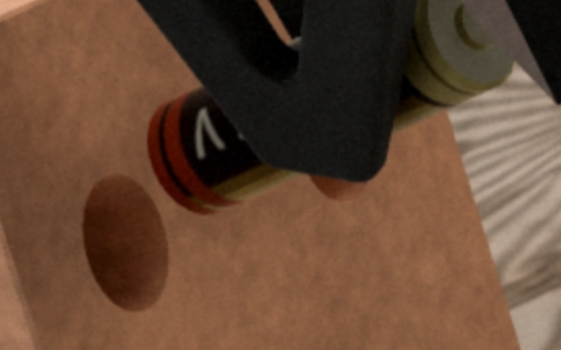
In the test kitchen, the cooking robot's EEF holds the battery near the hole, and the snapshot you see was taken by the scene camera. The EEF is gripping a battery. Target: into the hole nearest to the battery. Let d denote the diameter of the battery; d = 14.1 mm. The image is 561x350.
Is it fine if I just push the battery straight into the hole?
No. Tilt the battery's rear end 8 deg toward the bottom of the picture and 12 deg away from the viewer, pivoting on its leading end. Shift the battery 7.9 mm toward the bottom of the picture. Then guide it straight in.
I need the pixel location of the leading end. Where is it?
(191, 157)
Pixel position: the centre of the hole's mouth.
(126, 243)
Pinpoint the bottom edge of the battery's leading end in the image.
(210, 216)
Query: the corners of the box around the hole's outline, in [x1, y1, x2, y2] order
[82, 174, 168, 311]
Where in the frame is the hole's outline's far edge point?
(166, 233)
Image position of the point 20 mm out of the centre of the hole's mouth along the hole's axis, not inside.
(265, 212)
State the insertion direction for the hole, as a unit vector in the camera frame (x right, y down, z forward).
[-0.82, 0.16, 0.56]
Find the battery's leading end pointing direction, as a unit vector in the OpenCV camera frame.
[-0.65, 0.26, 0.71]
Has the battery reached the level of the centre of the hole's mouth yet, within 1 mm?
no
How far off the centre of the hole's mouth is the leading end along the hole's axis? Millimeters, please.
11.4 mm
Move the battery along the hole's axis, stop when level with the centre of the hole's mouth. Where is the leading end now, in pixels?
(112, 175)
